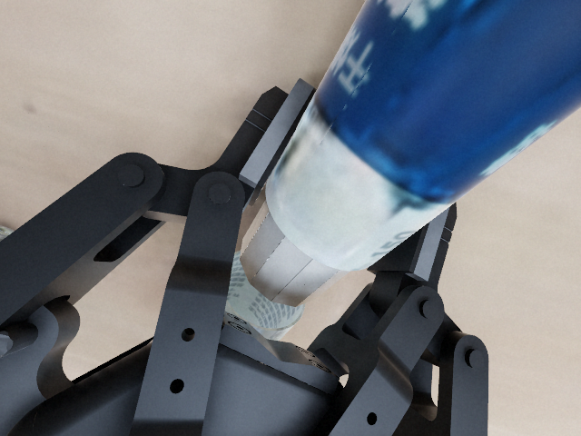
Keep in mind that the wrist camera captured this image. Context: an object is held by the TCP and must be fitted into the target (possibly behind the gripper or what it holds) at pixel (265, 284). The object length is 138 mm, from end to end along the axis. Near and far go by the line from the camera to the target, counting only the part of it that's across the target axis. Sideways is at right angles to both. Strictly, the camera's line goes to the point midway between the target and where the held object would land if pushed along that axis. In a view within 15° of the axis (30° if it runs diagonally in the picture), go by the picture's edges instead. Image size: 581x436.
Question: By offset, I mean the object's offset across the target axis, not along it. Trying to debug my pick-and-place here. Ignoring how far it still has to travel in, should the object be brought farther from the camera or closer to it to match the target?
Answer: Farther
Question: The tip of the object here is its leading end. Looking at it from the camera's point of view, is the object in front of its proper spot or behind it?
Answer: front
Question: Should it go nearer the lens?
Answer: No
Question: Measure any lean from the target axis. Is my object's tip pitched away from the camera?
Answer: Yes.
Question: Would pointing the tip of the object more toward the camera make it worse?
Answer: No
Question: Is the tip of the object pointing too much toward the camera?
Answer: No
